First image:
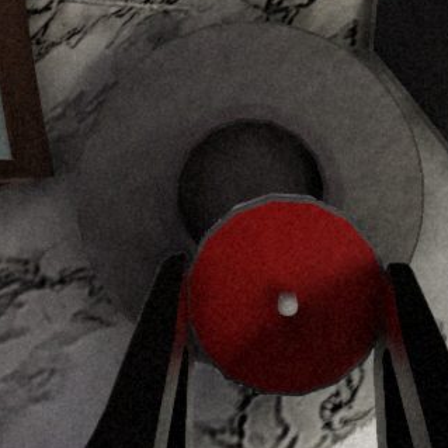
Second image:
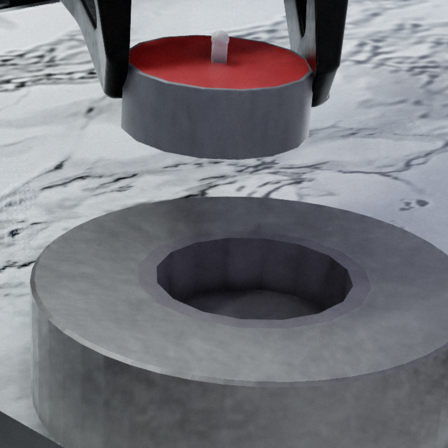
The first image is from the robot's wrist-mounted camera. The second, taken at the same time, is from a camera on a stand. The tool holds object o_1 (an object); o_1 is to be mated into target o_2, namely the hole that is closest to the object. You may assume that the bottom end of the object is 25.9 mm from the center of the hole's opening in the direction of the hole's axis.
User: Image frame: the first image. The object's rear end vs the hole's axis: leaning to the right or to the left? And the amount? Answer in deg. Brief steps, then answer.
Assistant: Leading end at [284, 285]
20 mm back along its center line: [288, 307]
If it were straight, that would be at [290, 308]
The difference has a component of 2.3 px to the left
At about 5.75 px/mm, that's 2.3 / 5.75 = 0.4 mm
Its rear end leans asin(0.4 / 20) = 1° that way, so its leading end points to the right
Answer: Left, 1°
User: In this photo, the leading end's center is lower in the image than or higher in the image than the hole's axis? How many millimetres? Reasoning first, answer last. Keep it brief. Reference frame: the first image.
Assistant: Leading end at [284, 285], hole at [249, 197]
Gap along the axis ≈ 25.9 mm
Pushed straight in, it lands at [279, 264]
Its miss has a component of 67.3 px toward the bottom of the picture
Scale that way ≈ 3.99 px/mm
Offset = 67.3 / 3.99 = 16.9 mm
Answer: Lower, 16.9 mm
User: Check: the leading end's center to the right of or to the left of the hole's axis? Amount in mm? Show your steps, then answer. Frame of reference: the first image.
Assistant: Leading end at [284, 285], hole at [249, 197]
Gap along the axis ≈ 25.9 mm
Pushed straight in, it lands at [279, 264]
Its miss has a component of 28.5 px to the right
Scale that way ≈ 4.0 px/mm
Offset = 28.5 / 4.0 = 7.1 mm
Answer: Right, 7.1 mm
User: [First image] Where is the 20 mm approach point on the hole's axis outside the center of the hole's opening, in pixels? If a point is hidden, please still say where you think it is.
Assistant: [248, 202]
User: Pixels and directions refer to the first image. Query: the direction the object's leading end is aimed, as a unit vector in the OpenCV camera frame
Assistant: [-0.12, -0.12, 0.99]
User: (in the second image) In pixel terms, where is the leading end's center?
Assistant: [214, 127]
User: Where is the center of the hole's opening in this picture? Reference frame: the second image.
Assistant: [254, 276]
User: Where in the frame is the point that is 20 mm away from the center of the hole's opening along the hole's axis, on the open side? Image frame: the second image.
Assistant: [259, 183]
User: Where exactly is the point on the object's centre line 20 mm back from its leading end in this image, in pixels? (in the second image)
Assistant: [220, 31]
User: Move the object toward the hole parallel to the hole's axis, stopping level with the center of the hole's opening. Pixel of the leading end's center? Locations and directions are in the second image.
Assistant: [208, 243]
